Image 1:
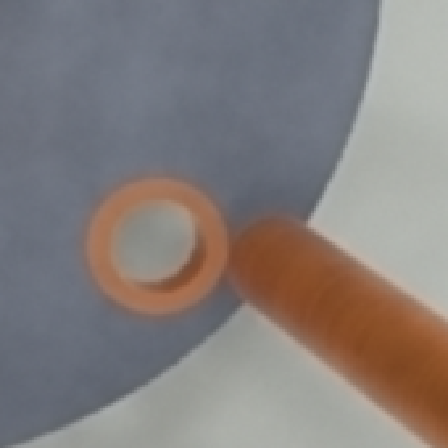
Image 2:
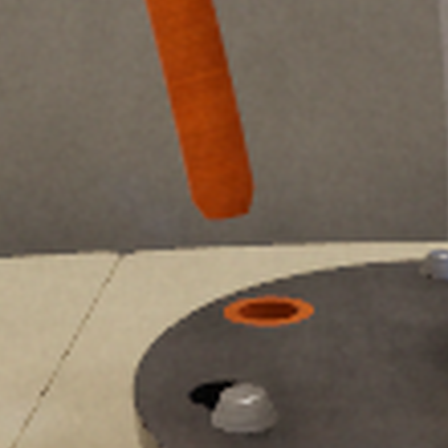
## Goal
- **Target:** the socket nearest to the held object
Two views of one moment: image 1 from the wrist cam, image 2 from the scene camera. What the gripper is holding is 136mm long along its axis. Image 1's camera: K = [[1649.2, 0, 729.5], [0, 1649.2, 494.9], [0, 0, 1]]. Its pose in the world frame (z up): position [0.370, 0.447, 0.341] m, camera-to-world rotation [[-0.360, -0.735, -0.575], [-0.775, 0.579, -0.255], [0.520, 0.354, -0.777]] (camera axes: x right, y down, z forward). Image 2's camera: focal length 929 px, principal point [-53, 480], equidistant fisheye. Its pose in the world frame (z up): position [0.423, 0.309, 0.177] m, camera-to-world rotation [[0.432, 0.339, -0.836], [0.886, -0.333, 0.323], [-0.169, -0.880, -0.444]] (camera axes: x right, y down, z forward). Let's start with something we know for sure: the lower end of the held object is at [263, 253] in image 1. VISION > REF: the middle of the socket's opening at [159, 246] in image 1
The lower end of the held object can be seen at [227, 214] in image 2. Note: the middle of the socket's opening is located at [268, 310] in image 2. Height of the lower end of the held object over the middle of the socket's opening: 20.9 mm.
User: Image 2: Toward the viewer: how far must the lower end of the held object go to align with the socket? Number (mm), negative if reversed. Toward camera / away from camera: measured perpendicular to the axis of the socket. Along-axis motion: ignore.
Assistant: -5.3
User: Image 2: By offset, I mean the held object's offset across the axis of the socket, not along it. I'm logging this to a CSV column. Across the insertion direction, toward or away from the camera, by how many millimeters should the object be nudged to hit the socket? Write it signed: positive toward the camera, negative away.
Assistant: -5.3
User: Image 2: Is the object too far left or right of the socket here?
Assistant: left
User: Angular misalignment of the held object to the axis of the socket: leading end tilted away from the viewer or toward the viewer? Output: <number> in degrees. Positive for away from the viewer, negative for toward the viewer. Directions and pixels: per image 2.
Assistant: -2
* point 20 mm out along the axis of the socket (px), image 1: [199, 285]
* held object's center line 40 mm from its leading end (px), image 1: [411, 362]
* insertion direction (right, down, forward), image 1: [-0.52, -0.35, 0.78]
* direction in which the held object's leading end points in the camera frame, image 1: [-0.60, -0.39, 0.70]
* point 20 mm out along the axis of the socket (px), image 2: [262, 211]
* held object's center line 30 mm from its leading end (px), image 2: [192, 56]
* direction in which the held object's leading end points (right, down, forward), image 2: [0.26, 0.89, 0.38]
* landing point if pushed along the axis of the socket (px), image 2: [234, 320]
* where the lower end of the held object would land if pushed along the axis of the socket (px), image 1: [216, 216]
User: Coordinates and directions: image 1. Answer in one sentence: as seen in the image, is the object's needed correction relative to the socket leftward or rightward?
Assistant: Its needed correction is leftward.
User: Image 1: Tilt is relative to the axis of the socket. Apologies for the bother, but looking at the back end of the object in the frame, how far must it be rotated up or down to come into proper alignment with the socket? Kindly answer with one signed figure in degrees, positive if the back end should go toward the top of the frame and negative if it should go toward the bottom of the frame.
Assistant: +4°
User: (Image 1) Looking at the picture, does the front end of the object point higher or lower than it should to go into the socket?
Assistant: higher
